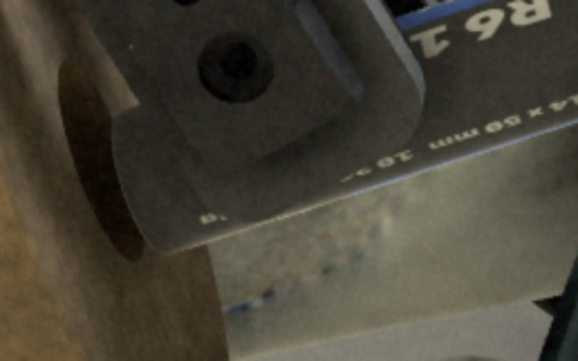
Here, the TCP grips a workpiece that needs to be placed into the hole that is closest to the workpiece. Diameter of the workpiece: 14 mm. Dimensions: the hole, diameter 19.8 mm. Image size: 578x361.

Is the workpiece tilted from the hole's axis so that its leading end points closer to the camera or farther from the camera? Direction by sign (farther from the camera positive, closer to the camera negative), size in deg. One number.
1

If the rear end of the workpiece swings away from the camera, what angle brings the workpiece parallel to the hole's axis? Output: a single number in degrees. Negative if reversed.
1

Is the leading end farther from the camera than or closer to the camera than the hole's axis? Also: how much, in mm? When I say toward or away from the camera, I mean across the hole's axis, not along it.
Closer, 1.6 mm

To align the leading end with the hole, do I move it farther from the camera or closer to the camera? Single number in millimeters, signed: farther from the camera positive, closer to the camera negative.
1.6

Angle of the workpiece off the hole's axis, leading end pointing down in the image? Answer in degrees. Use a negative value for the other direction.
-1

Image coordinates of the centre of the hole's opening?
[101, 160]

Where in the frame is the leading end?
[129, 187]

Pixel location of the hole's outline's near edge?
[75, 169]

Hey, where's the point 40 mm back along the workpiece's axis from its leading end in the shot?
[539, 51]

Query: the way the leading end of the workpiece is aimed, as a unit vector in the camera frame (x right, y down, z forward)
[-0.92, 0.32, 0.23]

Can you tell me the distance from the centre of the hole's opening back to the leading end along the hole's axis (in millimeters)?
2.1 mm

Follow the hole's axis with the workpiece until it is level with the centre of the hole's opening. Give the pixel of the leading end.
[109, 194]
